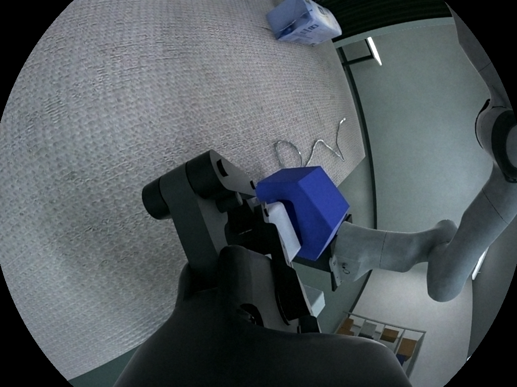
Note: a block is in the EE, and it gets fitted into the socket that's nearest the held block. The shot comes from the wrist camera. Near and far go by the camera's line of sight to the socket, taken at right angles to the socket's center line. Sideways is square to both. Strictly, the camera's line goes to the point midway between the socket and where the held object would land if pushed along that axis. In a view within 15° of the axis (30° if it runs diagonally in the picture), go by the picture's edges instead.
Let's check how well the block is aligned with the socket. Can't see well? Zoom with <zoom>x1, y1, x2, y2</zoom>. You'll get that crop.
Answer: <zoom>230, 180, 330, 280</zoom>
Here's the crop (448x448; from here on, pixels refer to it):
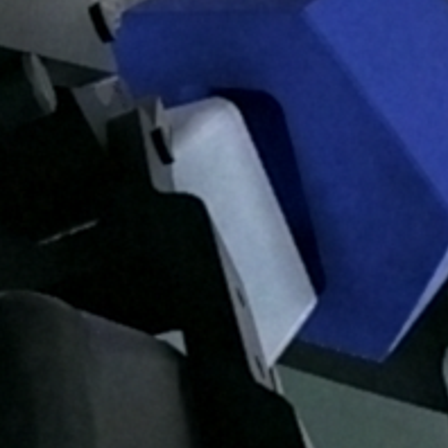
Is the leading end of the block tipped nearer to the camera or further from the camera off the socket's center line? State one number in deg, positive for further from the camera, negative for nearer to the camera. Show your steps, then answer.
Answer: Leading end at (225, 216)
10 mm back along its center line: (199, 241)
If it were straight, that would be at (193, 243)
The difference has a component of 5.1 px nearer to the camera
At about 2.82 px/mm, that's 5.1 / 2.82 = 1.8 mm
Its tail end leans asin(1.8 / 10) = 10° that way, so its leading end points further from the camera
Answer: 10
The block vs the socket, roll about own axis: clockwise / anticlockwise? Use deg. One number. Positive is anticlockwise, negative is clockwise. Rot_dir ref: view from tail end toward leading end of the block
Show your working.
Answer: Across its leading end, its midline runs from (177, 107) to (268, 315)
Matched to the socket, that would run from (197, 104) to (248, 314)
So it's rolled about 11° anticlockwise
Answer: 11
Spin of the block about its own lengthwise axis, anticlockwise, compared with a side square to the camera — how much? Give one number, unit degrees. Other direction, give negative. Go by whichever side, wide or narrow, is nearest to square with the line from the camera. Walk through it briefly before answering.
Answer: Across its leading end, its midline runs from (177, 107) to (268, 315)
Square to the camera, that would run from (139, 131) to (311, 300)
So it's rolled about 29° clockwise
Answer: -29
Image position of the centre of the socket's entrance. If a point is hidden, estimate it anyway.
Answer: (254, 193)
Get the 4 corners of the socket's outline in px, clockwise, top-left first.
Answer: (174, 84), (278, 90), (330, 298), (233, 274)
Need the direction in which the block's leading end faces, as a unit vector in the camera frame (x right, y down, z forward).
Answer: [0.57, -0.36, 0.74]
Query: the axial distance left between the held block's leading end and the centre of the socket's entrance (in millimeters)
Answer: 11.4 mm
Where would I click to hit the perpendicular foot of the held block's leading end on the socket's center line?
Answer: (220, 222)
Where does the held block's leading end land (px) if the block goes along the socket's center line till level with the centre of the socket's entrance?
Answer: (258, 187)
